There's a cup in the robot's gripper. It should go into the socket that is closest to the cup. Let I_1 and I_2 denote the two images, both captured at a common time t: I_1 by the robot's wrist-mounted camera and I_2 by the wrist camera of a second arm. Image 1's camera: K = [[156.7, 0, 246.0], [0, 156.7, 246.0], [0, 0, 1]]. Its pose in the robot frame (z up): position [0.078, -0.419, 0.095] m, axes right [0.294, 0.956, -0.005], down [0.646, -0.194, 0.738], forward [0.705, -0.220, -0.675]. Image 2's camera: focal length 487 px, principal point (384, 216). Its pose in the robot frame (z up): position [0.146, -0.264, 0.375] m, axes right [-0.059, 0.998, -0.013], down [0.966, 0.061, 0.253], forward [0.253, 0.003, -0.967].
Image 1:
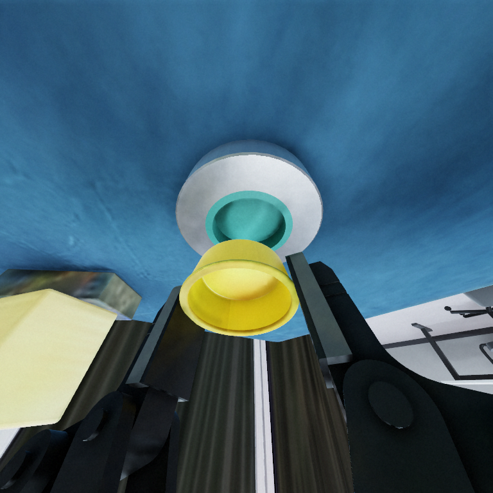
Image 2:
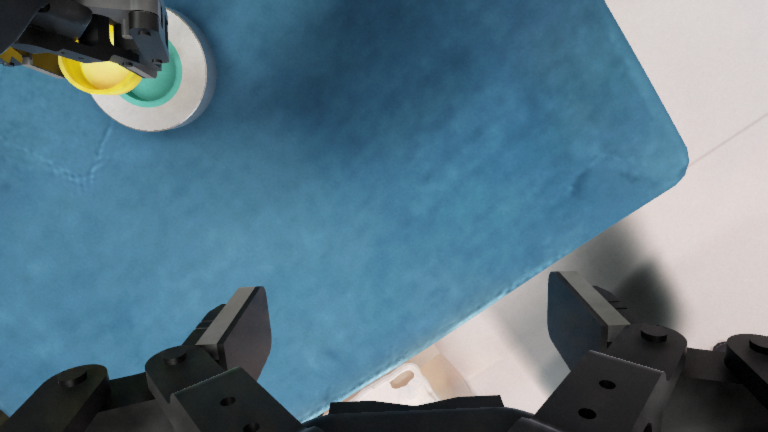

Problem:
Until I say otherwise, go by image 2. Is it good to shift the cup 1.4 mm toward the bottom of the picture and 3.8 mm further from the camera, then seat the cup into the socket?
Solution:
No. That move goes the wrong way. Tilt the cup's back end 12 degrees toward the bottom of the picture and 4 degrees further from the camera, pivoting on its leading end. Move the cup 1.4 mm toward the bottom of the picture and 3.8 mm nearer to the camera. Then push it straight in.
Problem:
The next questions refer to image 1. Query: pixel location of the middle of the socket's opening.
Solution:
(248, 230)
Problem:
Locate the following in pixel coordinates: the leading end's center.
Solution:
(241, 273)
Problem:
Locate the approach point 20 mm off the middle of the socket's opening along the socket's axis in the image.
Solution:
(249, 255)
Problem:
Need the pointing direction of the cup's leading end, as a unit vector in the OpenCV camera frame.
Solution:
[0.00, -0.57, 0.82]
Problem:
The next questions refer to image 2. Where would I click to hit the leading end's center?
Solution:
(112, 63)
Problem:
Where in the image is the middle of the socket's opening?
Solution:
(143, 67)
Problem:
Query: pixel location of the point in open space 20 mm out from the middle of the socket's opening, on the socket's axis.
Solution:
(128, 66)
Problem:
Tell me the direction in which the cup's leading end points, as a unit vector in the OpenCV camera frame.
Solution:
[-0.07, -0.04, 1.00]
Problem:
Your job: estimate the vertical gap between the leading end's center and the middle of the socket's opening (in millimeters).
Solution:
32.1 mm
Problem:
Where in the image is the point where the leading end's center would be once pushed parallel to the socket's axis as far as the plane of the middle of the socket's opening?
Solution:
(137, 65)
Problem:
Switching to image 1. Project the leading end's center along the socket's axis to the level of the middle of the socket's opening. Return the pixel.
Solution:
(242, 230)
